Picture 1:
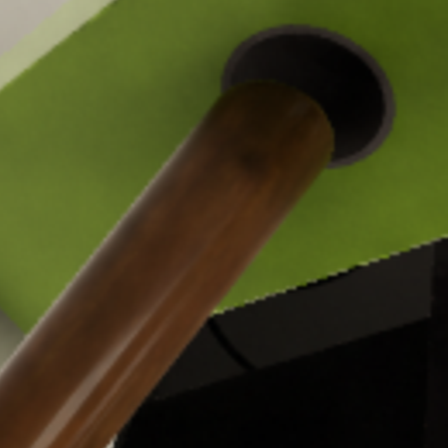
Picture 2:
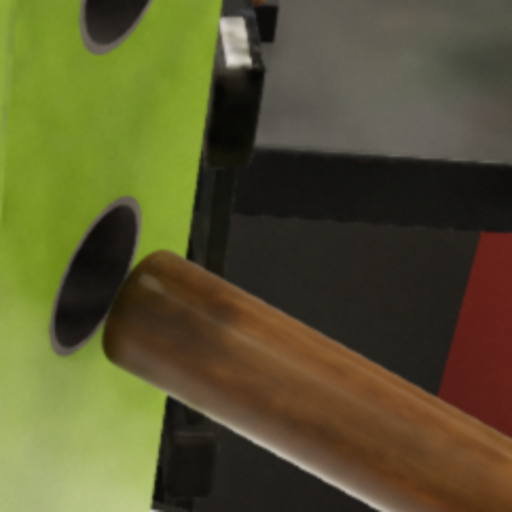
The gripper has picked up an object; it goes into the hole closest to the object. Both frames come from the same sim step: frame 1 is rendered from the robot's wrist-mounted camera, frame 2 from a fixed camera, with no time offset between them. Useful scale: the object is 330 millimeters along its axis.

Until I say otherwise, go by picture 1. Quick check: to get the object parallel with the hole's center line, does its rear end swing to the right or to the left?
Right
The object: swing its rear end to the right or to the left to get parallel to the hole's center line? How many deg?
2 degrees right
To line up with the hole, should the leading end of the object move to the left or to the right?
Right
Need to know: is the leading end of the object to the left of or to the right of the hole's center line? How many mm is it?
0.9 mm left
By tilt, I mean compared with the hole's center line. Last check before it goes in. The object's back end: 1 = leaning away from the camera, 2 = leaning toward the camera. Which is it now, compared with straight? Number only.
1
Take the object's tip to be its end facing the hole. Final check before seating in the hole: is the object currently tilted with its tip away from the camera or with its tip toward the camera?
It is tilted with its tip 3° toward the camera.
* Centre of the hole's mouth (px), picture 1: (304, 100)
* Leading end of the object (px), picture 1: (279, 122)
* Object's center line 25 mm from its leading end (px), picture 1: (173, 255)
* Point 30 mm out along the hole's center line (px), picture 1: (189, 256)
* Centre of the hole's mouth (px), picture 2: (96, 276)
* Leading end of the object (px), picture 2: (126, 298)
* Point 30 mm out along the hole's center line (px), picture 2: (297, 375)
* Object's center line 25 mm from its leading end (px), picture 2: (292, 391)
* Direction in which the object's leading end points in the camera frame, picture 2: [-0.83, -0.46, 0.31]
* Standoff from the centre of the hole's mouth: 5.1 mm
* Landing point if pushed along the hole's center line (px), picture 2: (92, 282)
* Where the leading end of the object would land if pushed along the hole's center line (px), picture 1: (298, 96)
